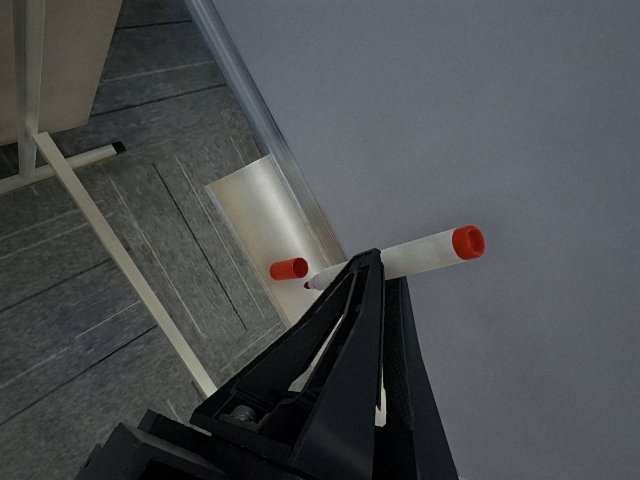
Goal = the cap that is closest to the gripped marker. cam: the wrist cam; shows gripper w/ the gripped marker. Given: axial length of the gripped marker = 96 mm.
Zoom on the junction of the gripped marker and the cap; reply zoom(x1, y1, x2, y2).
zoom(240, 220, 350, 330)
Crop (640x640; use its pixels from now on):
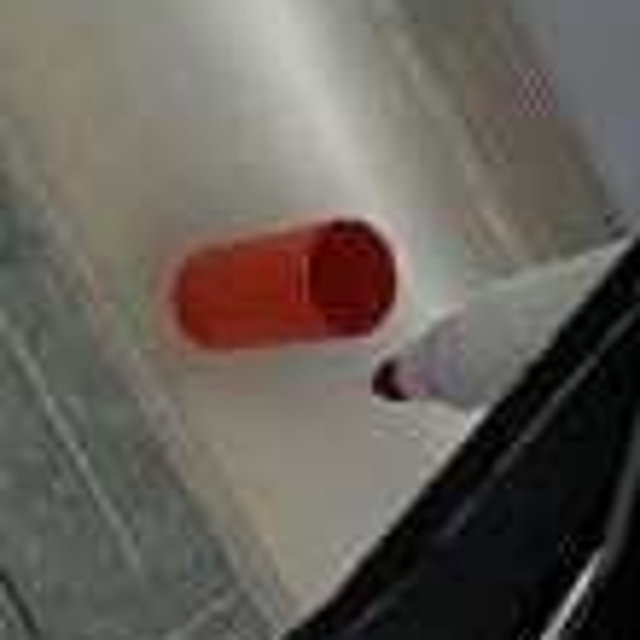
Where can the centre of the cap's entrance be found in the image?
(351, 277)
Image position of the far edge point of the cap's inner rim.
(392, 273)
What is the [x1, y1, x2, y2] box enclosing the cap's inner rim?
[308, 226, 393, 329]
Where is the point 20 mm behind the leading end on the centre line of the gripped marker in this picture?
(510, 349)
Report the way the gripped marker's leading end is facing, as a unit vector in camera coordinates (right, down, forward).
[-0.56, 0.24, 0.79]
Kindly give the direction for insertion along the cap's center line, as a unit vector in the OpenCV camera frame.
[-0.61, 0.14, 0.78]
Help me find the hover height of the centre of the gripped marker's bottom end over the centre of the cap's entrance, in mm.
1.1 mm
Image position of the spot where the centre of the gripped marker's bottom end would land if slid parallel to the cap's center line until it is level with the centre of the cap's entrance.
(369, 385)
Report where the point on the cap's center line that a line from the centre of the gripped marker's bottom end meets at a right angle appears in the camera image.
(358, 276)
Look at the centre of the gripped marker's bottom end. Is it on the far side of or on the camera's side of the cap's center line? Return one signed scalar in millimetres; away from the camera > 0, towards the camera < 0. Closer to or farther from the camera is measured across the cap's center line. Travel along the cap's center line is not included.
+0.7
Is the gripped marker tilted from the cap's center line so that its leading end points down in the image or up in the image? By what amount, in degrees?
down, 6 degrees
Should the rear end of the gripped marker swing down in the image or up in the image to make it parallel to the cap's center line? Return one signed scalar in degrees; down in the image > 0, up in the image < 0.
+6
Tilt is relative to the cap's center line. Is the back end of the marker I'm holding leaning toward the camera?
Yes.
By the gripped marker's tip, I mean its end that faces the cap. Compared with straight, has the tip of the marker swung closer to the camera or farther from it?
farther
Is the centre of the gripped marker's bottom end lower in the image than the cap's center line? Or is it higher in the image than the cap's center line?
lower
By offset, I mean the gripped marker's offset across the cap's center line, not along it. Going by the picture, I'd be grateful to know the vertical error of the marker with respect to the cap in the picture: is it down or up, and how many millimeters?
Down, 9.5 mm
